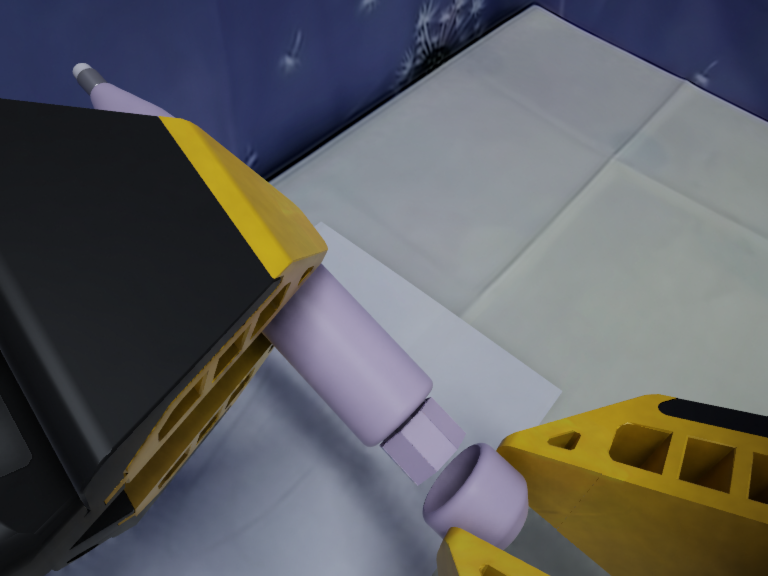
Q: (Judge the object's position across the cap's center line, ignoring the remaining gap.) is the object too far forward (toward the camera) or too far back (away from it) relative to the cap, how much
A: too far back, 4 mm
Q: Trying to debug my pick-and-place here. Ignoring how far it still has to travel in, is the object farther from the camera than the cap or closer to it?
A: Farther
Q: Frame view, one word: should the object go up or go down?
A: down
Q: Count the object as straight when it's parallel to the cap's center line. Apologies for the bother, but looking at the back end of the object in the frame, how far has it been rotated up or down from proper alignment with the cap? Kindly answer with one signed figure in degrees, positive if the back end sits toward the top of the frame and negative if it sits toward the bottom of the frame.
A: +4°
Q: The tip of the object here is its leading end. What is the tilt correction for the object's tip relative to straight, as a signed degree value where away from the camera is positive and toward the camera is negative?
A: +2°
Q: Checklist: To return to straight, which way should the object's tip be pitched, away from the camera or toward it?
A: The tip should be pitched 2° away from the camera.
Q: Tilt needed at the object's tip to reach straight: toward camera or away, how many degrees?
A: Away, 2°
